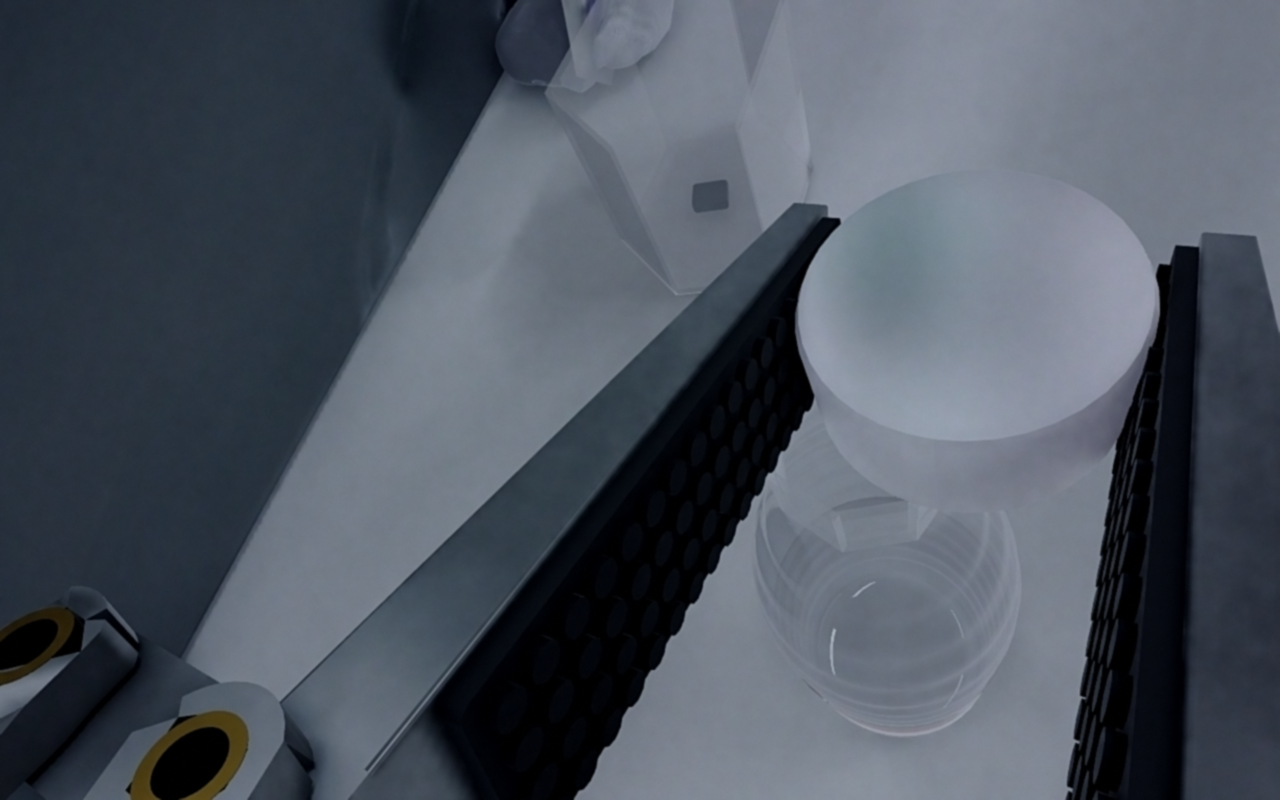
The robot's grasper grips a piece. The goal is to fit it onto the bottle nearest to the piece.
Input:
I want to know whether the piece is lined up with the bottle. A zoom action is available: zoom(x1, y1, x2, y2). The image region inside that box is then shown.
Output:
zoom(550, 70, 1280, 800)
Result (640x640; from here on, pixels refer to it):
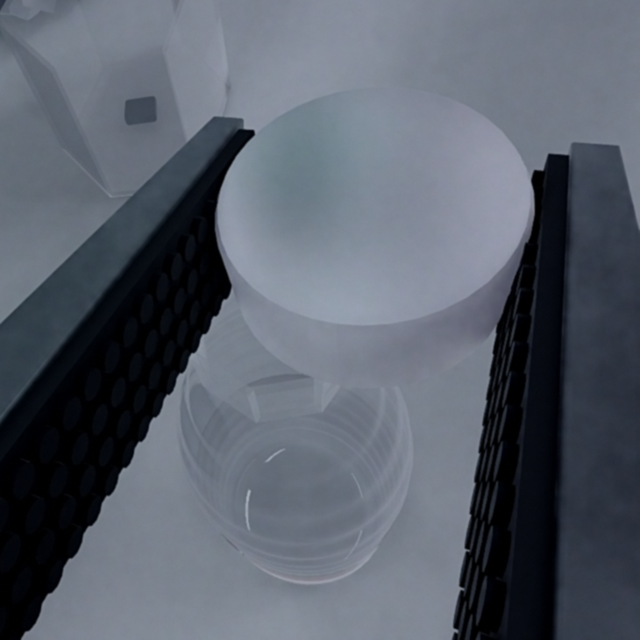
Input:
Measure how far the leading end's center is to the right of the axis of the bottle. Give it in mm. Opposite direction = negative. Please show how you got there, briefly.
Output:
Leading end at [362, 276], bottle at [266, 312]
Gap along the axis ≈ 12.7 mm
Pushed straight on, it lands at [357, 313]
Its miss has a component of 91.2 px to the right
Scale that way ≈ 6.89 px/mm
Offset = 91.2 / 6.89 = 13.2 mm
Final answer: +13.2
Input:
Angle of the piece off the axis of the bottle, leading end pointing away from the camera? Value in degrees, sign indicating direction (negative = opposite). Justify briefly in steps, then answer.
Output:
If it were straight, the piece would be seen about 26° from end-on
It's seen about 29° from end-on
Its tail end leans 29 - 26 = 3° further from the camera, so its leading end points nearer to the camera
Final answer: -3
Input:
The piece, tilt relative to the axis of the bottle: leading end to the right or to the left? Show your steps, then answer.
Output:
Leading end at [362, 276]
10 mm back along its center line: [362, 236]
If it were straight, that would be at [367, 240]
The difference has a component of 5.7 px to the left
At about 8.88 px/mm, that's 5.7 / 8.88 = 0.6 mm
Its tail end leans asin(0.6 / 10) = 3° that way, so its leading end points to the right
Final answer: right
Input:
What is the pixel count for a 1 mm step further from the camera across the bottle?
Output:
5.9
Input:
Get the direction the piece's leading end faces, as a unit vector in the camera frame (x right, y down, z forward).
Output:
[0.35, 0.47, 0.81]
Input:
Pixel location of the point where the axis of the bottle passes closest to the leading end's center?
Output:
[260, 276]
